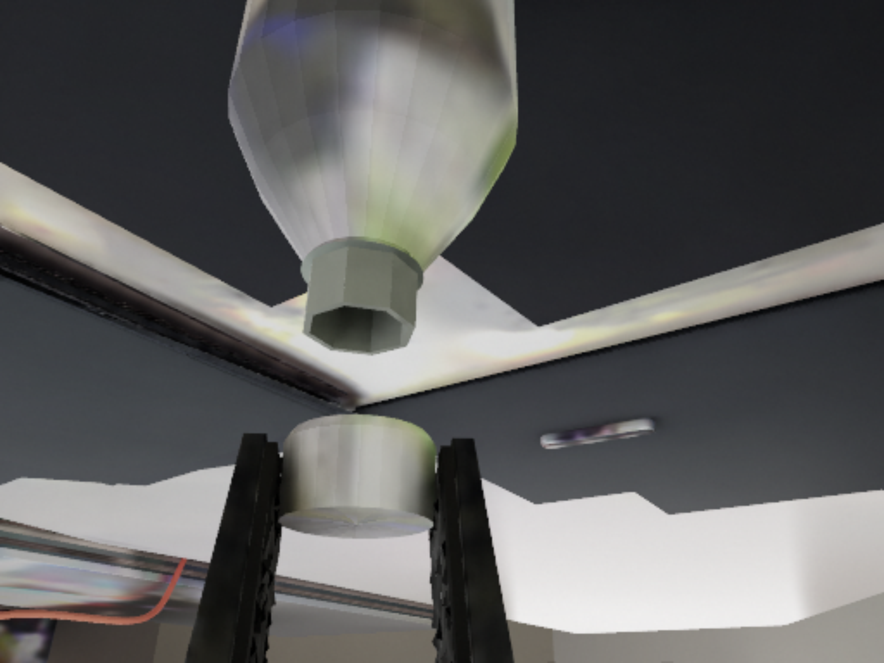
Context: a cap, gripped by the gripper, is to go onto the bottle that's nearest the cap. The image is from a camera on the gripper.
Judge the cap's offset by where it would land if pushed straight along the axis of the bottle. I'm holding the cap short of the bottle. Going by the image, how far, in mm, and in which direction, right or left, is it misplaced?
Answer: 2.1 mm, right
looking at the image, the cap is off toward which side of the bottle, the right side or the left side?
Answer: the right side
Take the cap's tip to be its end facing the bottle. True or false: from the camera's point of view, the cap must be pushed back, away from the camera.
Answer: False
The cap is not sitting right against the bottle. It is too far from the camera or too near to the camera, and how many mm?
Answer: Too far from the camera, by 1.5 mm.
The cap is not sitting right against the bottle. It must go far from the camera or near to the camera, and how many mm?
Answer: Near to the camera, by 1.5 mm.
